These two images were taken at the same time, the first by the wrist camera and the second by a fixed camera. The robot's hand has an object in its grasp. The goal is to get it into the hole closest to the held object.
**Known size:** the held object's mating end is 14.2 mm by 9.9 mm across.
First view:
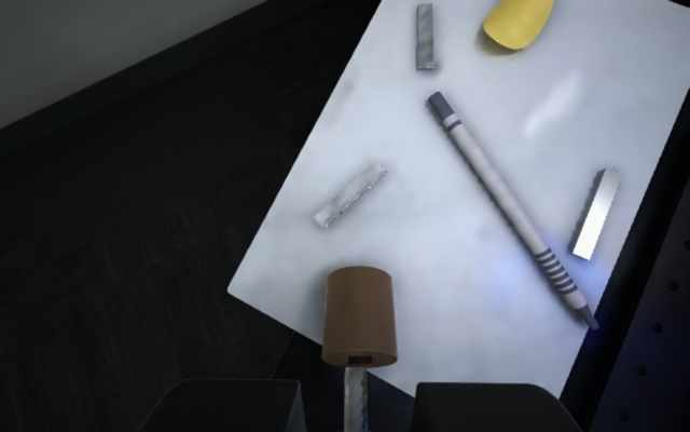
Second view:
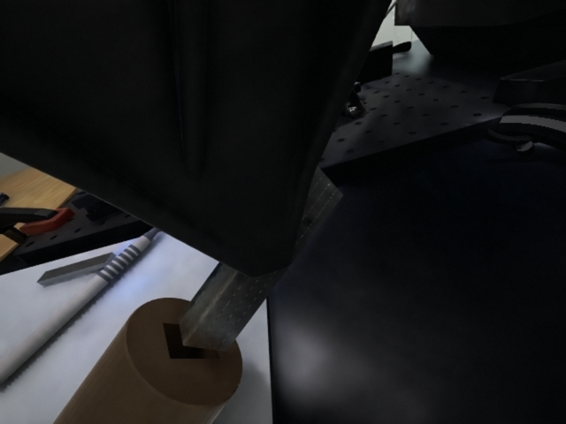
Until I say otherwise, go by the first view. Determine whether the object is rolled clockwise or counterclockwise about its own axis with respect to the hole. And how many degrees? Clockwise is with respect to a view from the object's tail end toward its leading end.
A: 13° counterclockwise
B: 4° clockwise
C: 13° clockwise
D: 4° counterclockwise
B
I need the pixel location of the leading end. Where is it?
(355, 369)
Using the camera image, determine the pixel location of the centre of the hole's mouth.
(359, 360)
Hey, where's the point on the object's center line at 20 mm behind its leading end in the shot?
(355, 418)
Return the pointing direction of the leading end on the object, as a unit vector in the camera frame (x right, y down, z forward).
[0.02, -0.81, 0.58]
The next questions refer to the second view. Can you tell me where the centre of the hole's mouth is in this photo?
(191, 341)
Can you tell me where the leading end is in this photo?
(201, 335)
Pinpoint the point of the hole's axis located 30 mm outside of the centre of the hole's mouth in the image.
(250, 260)
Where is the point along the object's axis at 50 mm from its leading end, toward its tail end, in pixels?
(304, 197)
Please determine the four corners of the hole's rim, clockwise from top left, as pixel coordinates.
(162, 322), (208, 327), (220, 358), (169, 359)
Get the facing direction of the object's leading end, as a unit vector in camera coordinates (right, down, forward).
[-0.60, 0.80, 0.02]
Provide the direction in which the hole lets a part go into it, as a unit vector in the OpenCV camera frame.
[-0.59, 0.81, 0.03]
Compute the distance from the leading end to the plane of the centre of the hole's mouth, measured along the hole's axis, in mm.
4.3 mm
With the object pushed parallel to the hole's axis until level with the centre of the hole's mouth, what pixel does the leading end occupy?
(193, 347)
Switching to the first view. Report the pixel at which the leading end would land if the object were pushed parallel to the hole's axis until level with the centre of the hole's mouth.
(355, 360)
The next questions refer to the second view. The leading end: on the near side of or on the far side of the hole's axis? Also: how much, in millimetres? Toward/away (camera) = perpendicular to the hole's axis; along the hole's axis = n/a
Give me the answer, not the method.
near side, 1.7 mm
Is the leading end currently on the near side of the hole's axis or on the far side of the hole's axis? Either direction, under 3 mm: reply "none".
none
